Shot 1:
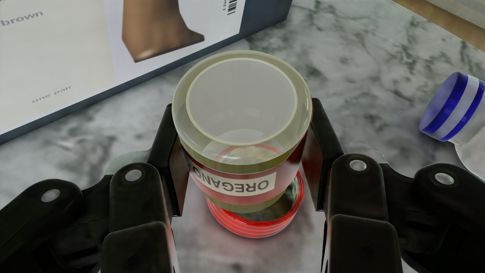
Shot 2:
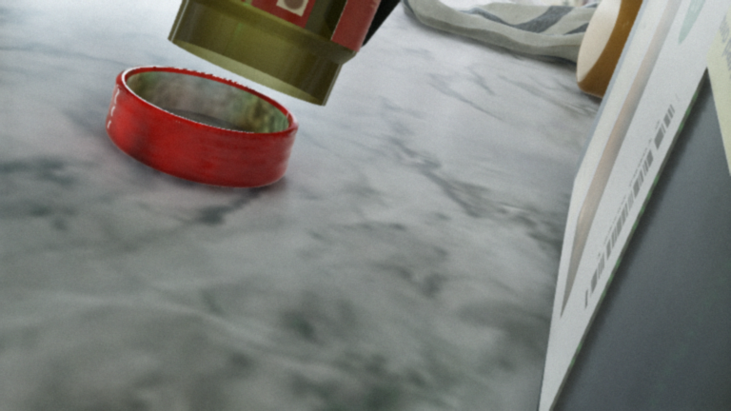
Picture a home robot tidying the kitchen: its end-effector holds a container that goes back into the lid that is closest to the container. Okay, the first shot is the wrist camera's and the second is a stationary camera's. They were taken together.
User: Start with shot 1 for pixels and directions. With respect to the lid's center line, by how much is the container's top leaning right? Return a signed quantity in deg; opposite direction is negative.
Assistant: -8

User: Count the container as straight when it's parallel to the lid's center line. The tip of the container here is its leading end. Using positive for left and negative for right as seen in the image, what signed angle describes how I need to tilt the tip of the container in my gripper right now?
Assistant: 8°

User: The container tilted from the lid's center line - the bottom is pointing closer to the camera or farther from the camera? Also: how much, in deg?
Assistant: 9 degrees farther

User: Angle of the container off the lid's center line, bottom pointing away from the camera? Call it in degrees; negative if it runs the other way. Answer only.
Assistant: 9
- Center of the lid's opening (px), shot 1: (257, 179)
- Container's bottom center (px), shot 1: (243, 168)
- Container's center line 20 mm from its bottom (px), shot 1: (242, 144)
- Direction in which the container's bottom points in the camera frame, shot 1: [0.02, 0.53, 0.85]
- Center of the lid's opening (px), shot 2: (210, 98)
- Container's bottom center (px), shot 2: (248, 72)
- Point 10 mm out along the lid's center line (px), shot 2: (221, 58)
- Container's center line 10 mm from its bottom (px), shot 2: (264, 33)
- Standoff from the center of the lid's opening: 7.8 mm
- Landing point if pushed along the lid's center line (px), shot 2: (240, 102)
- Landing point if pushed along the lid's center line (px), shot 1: (240, 177)
